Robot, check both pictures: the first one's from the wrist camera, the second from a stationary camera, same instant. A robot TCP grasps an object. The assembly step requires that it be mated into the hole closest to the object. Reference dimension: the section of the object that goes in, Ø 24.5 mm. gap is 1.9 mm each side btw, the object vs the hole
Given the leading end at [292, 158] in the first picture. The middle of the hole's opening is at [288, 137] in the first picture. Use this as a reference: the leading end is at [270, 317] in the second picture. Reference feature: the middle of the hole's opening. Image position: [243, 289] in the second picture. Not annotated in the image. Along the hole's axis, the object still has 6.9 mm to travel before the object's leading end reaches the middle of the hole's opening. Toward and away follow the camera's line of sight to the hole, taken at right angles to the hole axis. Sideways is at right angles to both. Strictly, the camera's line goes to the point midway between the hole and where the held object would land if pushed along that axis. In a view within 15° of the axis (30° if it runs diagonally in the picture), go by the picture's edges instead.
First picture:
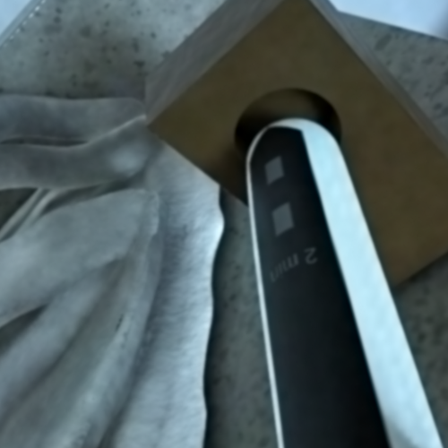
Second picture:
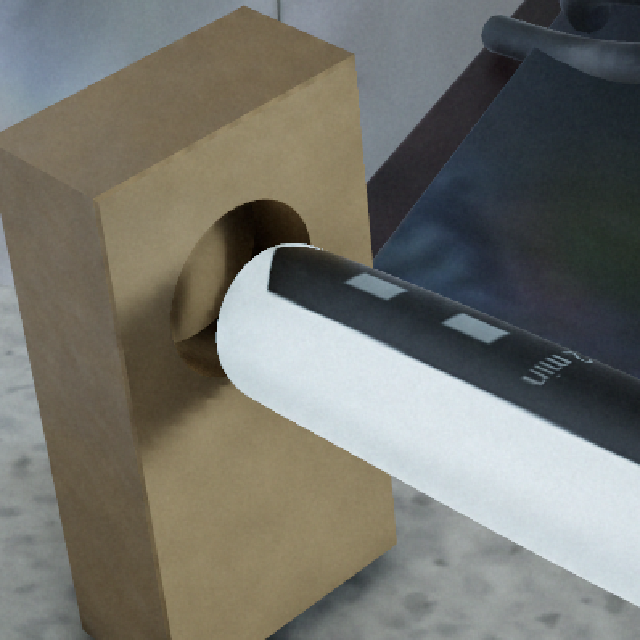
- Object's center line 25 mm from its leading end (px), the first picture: [305, 214]
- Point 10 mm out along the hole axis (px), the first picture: [294, 160]
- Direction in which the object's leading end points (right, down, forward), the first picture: [-0.11, -0.65, 0.75]
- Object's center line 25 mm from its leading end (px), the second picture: [394, 370]
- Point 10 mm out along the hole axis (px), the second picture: [289, 315]
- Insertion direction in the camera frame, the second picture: [-0.68, -0.36, 0.64]
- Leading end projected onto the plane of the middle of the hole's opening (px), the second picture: [239, 299]
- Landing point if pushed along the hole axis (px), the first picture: [289, 142]
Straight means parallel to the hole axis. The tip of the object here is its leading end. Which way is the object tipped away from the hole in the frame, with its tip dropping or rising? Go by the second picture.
dropping
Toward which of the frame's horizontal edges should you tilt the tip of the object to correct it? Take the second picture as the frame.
Toward the top edge
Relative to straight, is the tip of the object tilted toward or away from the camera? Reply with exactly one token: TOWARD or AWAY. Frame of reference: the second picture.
AWAY
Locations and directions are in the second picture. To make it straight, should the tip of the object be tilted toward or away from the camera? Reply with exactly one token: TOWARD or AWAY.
TOWARD
